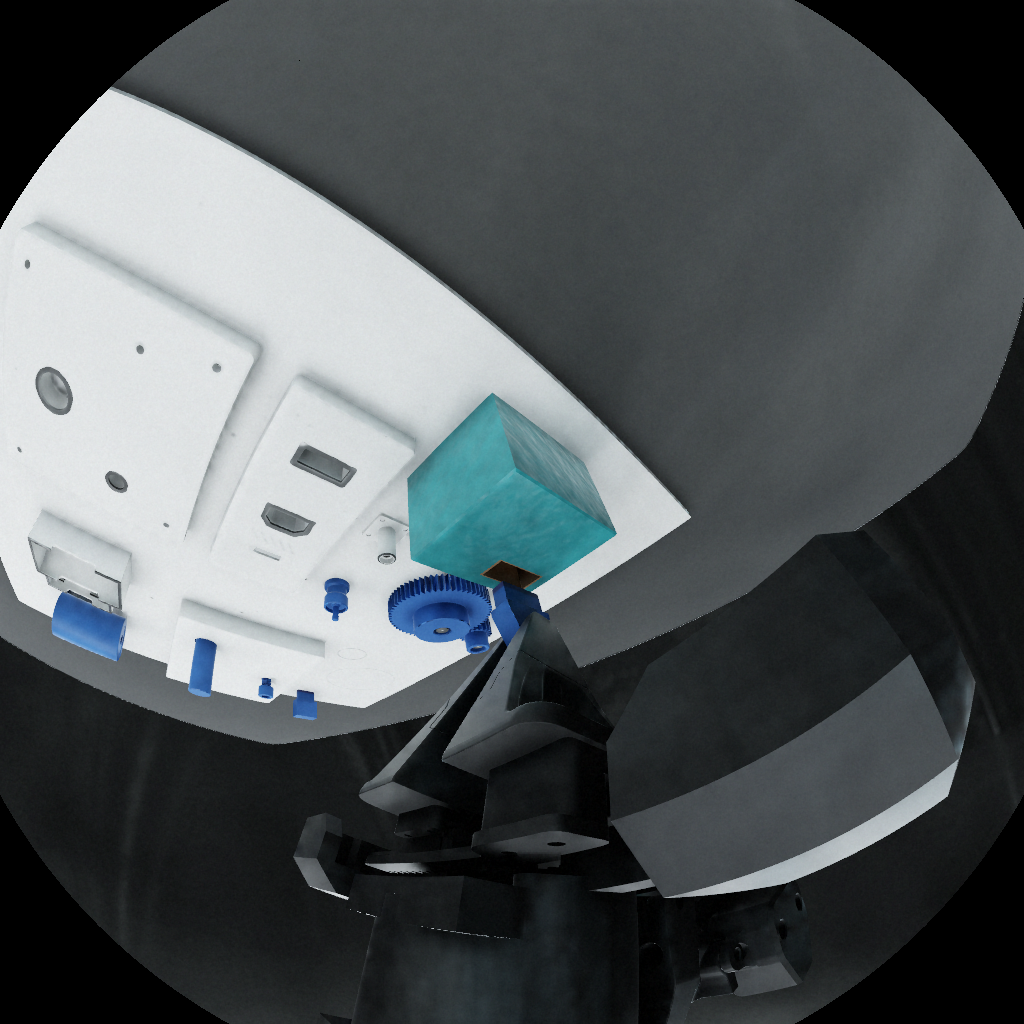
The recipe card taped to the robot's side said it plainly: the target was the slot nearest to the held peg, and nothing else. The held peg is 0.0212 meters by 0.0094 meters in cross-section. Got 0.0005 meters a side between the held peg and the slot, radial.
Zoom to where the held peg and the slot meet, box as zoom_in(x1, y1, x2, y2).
zoom_in(460, 530, 570, 640)
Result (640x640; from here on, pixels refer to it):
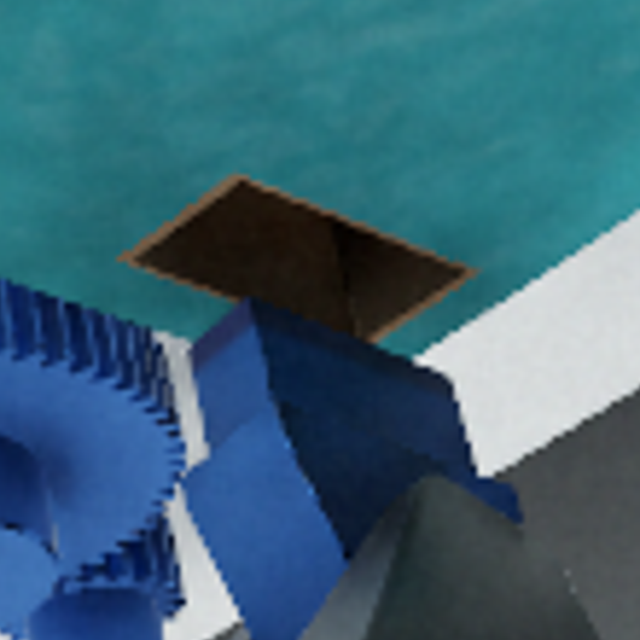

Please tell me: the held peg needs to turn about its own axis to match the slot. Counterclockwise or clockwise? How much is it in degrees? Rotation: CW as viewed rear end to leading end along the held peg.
Clockwise, 2.9°

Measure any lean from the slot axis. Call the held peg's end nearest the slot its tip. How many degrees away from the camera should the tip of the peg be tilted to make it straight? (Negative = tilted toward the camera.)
-7.0°

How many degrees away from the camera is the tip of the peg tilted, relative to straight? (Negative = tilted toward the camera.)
7.0°

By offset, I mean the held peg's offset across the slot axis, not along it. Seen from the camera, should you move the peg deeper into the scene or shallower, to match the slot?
Shallower

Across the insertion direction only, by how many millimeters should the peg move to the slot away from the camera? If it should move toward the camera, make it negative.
-3 mm

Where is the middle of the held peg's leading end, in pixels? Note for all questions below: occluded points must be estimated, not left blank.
(322, 363)

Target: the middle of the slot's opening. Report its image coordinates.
(304, 266)

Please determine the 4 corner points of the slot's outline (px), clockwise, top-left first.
(131, 260), (241, 180), (467, 271), (360, 342)

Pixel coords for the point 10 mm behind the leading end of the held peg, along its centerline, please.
(351, 486)

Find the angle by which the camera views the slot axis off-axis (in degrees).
59.0°

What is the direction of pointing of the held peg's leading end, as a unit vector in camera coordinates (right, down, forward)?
[-0.18, -0.66, 0.73]

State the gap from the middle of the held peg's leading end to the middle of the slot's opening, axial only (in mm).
6 mm

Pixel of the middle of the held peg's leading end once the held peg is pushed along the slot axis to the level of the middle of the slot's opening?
(305, 293)

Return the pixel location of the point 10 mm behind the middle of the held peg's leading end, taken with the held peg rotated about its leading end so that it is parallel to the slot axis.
(353, 494)
